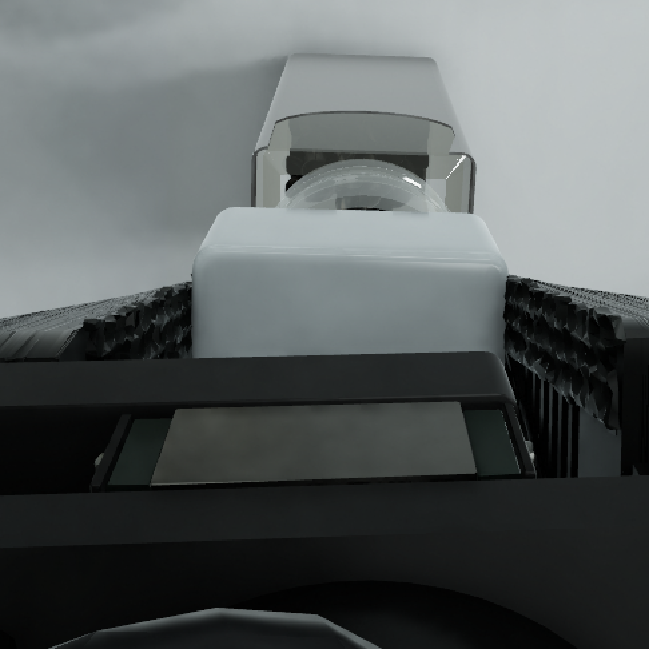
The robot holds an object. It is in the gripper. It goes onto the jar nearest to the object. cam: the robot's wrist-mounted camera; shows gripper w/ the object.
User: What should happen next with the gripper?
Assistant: Tilt the object's rear end 8° away from the camera, pivoting on its leading end. Move the object 2.9 mm right. Then guide it straight on.

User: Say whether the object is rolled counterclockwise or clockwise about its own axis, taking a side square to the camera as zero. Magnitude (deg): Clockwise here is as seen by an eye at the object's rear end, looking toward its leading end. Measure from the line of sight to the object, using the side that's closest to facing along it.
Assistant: 1° clockwise
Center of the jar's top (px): (360, 296)
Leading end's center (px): (347, 343)
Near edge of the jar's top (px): (362, 194)
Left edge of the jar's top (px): (252, 296)
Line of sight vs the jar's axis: 31°
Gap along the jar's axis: 17.3 mm
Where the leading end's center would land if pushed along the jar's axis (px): (348, 299)
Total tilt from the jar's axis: 8°
